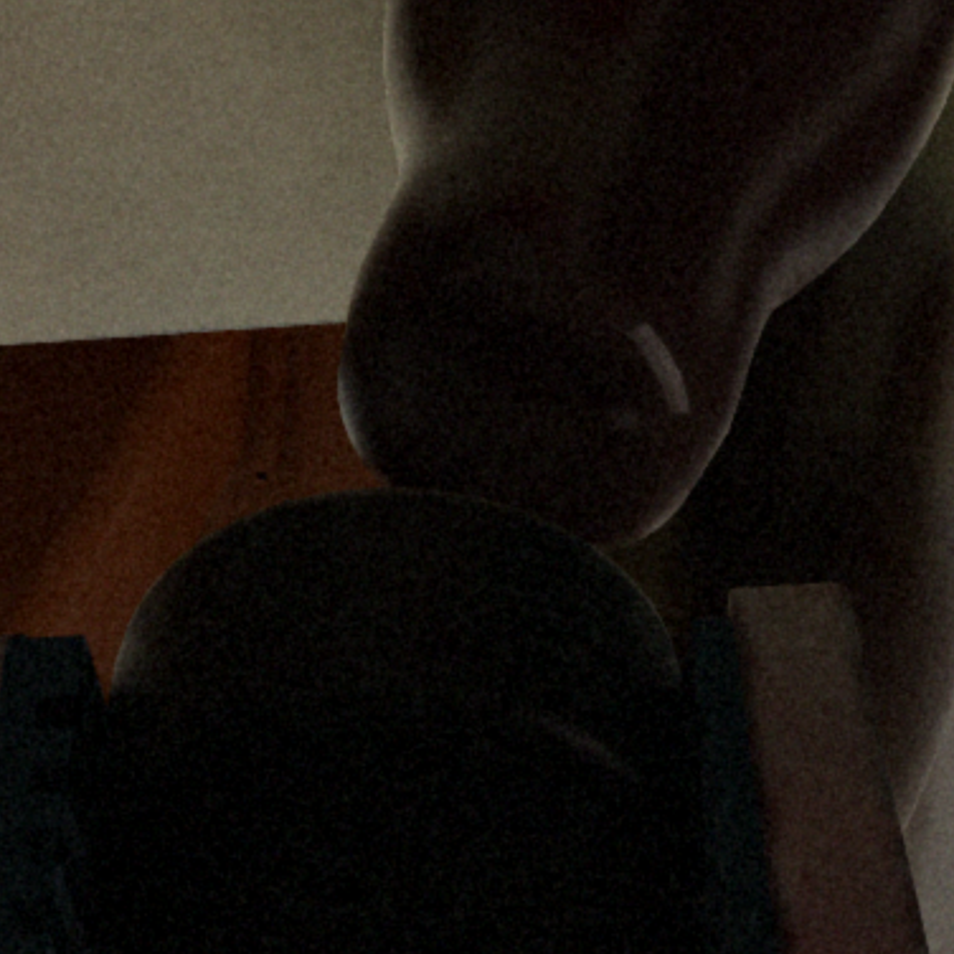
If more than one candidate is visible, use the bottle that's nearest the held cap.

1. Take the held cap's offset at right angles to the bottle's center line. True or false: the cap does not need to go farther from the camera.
False
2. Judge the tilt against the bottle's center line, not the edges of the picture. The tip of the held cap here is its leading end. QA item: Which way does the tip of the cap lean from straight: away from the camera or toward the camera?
The tip leans 4° away from the camera.
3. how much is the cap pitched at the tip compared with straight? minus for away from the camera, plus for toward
-4°
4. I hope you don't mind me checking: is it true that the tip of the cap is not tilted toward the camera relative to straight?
Yes
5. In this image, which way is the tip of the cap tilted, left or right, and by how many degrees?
Left, 13 degrees
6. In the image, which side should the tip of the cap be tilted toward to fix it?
Right
